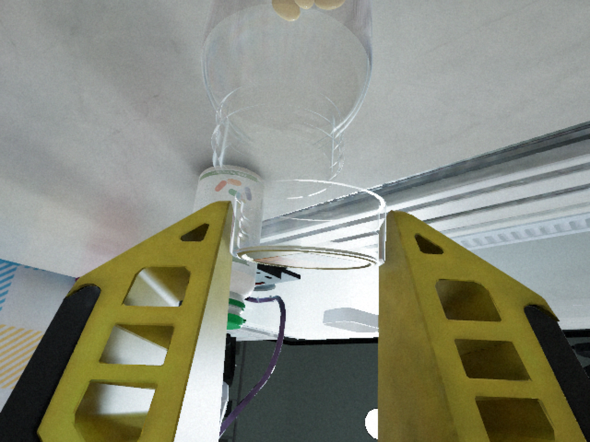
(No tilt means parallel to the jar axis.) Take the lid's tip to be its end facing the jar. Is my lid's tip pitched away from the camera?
No.

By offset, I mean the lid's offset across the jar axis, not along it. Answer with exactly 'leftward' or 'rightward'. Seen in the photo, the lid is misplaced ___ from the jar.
rightward

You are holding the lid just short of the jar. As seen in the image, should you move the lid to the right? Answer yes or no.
No

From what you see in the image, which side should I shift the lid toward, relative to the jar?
The left

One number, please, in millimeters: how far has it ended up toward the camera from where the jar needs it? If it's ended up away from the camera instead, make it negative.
-2.1 mm
